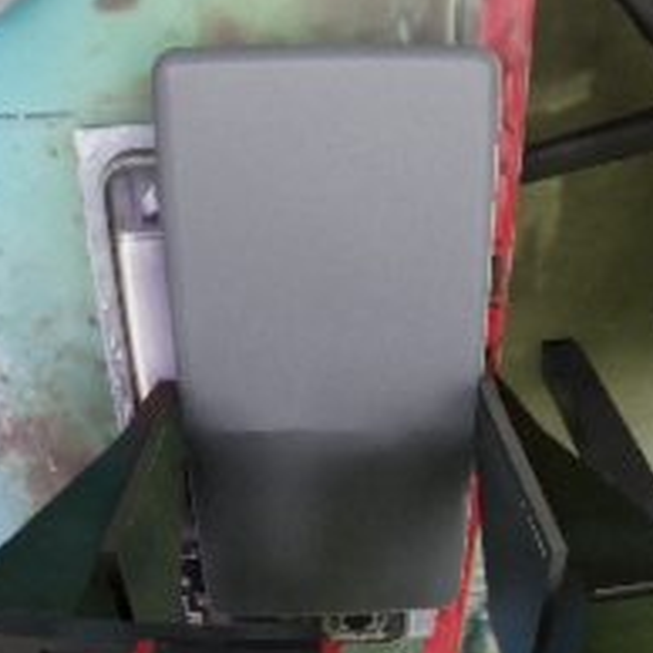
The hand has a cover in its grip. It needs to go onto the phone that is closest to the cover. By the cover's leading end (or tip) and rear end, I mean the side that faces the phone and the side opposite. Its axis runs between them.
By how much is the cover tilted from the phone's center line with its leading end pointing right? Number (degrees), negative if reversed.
-1.0
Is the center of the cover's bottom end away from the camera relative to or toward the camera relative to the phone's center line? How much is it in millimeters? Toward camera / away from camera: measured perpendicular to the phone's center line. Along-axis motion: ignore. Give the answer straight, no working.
toward, 11.2 mm
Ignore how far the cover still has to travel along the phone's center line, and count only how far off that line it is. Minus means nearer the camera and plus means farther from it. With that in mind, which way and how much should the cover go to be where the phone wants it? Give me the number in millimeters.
+11.2 mm
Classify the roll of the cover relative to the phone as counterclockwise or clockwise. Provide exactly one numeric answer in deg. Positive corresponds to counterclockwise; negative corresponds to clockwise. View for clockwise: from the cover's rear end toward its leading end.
-1.0
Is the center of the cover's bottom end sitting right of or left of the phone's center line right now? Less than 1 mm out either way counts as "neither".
right
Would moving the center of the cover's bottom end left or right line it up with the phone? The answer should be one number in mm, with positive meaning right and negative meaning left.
-14.3
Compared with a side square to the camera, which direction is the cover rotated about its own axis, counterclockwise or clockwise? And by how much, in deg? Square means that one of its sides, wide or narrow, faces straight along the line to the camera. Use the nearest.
clockwise, 1.2°
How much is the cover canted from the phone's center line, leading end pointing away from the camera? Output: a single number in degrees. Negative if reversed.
1.4
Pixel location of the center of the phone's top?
[269, 405]
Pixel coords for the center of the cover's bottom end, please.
[330, 382]
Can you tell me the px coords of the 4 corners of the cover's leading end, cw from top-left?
[149, 48], [501, 43], [460, 606], [209, 612]
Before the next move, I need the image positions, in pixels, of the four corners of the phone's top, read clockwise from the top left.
[113, 237], [404, 228], [400, 536], [165, 539]
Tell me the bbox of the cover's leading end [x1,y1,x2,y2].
[149, 43, 501, 612]
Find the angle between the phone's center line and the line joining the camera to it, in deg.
32.9°
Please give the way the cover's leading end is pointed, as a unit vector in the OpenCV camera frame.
[-0.05, -0.35, 0.94]
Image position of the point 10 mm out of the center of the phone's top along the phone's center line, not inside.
[266, 427]
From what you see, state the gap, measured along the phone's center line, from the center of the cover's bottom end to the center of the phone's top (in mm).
5.8 mm
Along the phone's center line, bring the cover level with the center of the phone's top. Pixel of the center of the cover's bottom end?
[330, 370]
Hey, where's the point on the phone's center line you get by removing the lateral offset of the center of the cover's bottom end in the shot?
[267, 417]
